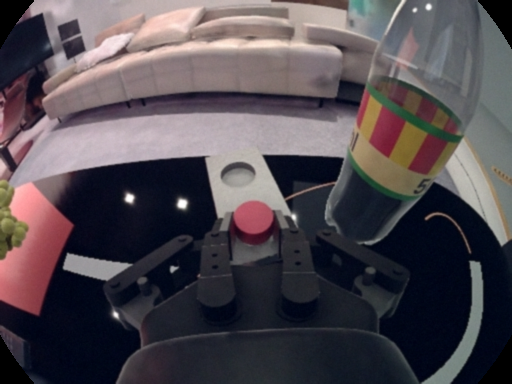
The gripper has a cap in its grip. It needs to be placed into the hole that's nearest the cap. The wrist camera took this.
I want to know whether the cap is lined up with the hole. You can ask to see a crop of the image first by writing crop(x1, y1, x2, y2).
crop(230, 170, 330, 270)
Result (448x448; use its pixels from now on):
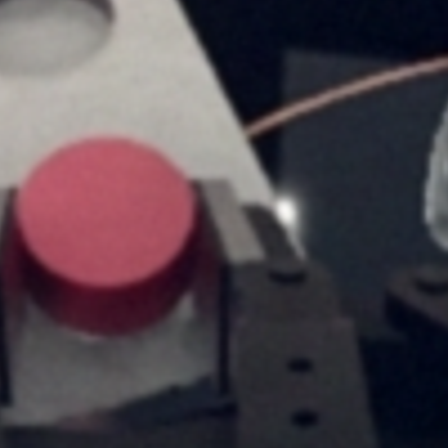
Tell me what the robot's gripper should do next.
Shift the cap 2.4 mm right and 5.9 mm away from the camera. Then push it straight in.
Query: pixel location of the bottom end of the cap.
(107, 255)
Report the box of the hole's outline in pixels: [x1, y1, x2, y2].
[24, 175, 218, 345]
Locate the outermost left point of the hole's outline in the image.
(24, 260)
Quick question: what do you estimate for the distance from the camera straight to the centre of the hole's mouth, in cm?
16.7 cm
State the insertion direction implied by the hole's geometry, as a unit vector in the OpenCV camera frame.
[0.02, 0.63, 0.78]
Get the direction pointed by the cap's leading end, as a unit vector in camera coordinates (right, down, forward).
[0.01, 0.61, 0.79]
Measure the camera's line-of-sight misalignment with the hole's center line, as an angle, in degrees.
29.0 degrees
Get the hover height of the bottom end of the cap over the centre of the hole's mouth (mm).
10.9 mm
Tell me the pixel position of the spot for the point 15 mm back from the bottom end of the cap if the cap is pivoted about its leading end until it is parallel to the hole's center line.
(104, 209)
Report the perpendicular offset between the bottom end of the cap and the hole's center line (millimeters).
6.3 mm
